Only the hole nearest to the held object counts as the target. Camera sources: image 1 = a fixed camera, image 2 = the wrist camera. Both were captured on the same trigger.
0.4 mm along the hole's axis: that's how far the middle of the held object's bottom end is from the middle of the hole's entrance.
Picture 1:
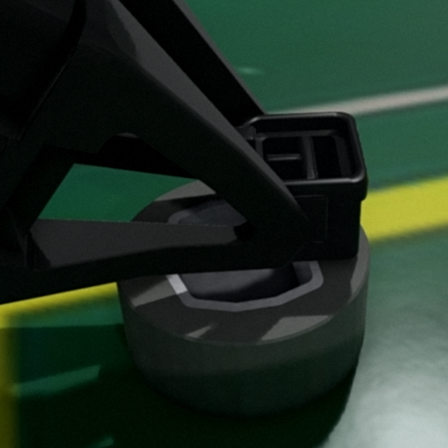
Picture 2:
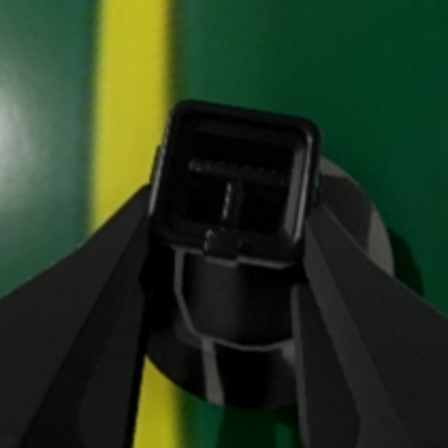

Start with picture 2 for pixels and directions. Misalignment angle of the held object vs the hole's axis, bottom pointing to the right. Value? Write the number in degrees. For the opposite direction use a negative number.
1

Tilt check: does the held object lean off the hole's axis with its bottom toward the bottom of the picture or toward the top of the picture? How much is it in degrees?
0 degrees

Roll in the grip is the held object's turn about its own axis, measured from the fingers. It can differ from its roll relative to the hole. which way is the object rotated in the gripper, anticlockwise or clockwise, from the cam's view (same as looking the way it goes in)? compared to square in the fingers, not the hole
clockwise

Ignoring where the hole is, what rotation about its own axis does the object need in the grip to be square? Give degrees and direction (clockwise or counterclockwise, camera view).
8° counterclockwise

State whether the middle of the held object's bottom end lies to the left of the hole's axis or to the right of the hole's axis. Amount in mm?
Left, 5 mm

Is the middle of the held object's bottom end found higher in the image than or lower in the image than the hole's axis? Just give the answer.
Higher

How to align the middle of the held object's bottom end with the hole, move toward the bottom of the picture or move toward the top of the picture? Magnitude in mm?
Down, 16 mm
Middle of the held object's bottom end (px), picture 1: (300, 226)
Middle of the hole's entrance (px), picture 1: (242, 248)
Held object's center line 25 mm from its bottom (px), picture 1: (301, 141)
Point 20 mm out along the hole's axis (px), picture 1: (239, 182)
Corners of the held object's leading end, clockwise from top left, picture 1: (247, 195), (346, 190), (359, 260), (250, 265)
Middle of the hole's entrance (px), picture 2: (256, 272)
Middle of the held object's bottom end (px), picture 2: (236, 202)
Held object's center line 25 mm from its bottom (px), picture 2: (234, 175)
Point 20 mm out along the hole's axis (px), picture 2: (260, 264)
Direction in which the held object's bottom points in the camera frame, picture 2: [-0.03, 0.40, 0.92]
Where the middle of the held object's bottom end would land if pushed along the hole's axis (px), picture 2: (236, 203)
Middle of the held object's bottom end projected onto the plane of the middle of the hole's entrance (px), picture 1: (300, 227)
